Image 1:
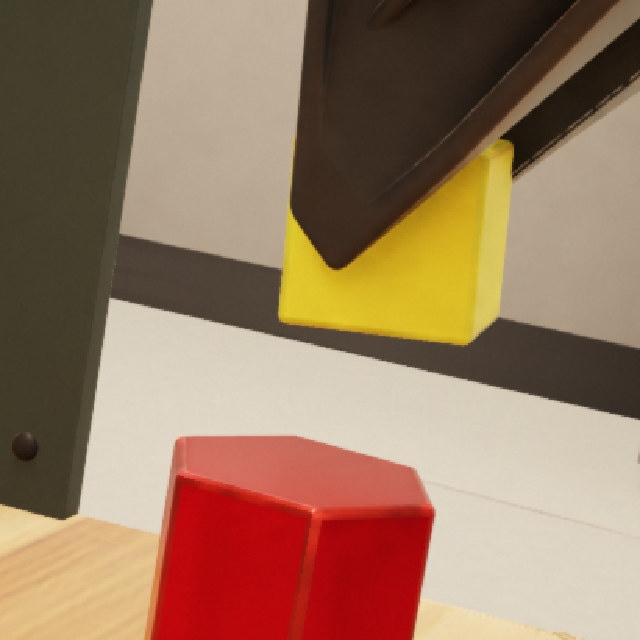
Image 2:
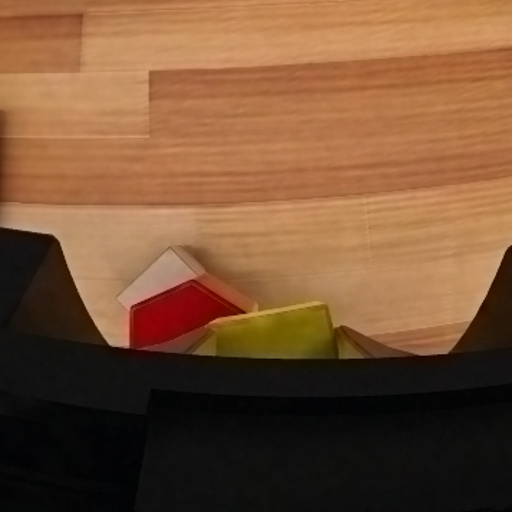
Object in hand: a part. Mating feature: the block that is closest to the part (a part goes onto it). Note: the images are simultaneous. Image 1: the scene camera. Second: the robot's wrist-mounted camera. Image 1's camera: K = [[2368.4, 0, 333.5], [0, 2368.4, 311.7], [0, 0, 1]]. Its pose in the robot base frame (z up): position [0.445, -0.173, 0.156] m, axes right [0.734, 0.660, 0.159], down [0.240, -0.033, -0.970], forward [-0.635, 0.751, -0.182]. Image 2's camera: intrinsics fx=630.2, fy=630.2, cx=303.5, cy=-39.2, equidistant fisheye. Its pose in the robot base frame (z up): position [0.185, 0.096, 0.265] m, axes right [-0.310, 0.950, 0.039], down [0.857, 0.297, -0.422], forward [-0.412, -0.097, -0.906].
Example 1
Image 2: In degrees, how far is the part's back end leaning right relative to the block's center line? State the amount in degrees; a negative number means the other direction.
0
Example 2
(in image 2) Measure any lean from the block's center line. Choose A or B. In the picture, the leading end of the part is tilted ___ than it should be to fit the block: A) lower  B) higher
A
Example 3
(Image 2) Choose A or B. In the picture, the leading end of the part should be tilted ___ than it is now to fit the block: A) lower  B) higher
B
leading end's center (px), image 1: [390, 322]
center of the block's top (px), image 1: [302, 468]
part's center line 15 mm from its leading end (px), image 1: [399, 226]
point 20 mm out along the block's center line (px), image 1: [324, 336]
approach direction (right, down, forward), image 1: [-0.16, 0.97, 0.18]
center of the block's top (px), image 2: [189, 346]
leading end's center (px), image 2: [278, 361]
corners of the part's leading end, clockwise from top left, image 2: [215, 318], [319, 300], [342, 400], [235, 419]
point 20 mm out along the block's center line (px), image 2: [179, 358]
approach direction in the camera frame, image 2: [-0.04, 0.42, 0.91]
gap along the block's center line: 19.0 mm
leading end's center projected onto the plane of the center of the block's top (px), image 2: [278, 349]
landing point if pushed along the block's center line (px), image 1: [370, 440]
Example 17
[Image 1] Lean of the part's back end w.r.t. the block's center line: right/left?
left
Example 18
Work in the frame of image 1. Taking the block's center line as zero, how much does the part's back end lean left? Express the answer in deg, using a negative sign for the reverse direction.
4
